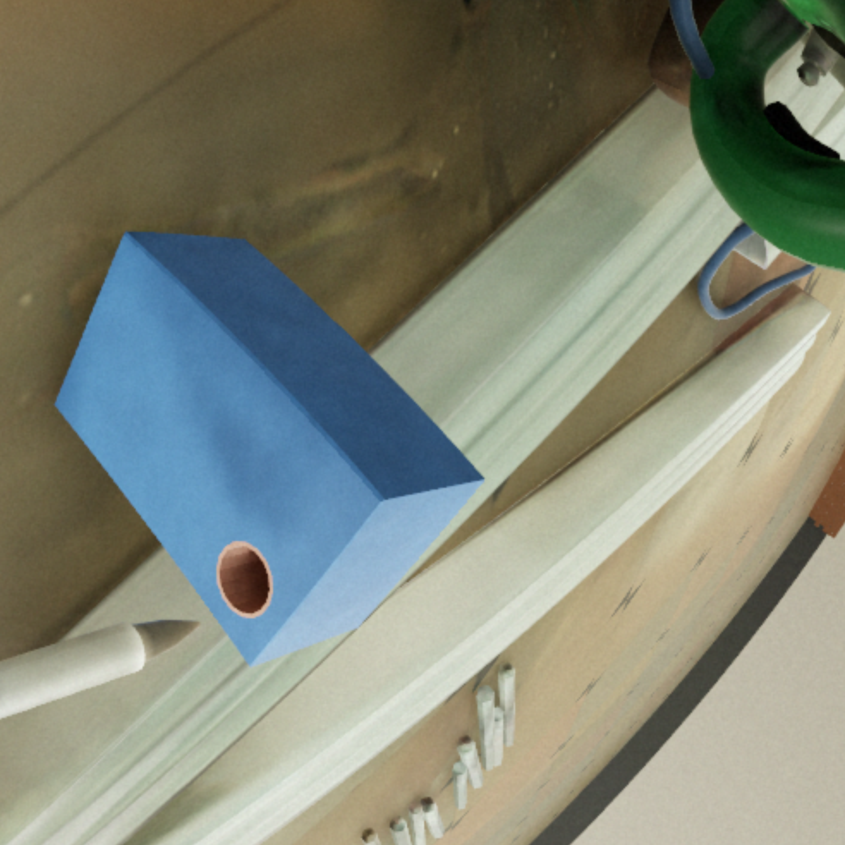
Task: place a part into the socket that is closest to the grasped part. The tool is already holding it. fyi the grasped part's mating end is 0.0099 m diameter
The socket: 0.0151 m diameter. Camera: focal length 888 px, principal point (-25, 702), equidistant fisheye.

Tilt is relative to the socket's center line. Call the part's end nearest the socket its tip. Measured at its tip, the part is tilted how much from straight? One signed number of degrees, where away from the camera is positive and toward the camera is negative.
-8°
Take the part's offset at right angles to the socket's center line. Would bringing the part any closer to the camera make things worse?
Yes
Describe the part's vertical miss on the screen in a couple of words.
Too far down
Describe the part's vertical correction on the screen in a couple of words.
Move it up
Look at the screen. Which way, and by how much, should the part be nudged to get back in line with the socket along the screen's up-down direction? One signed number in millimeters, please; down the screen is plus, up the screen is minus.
-6.2 mm
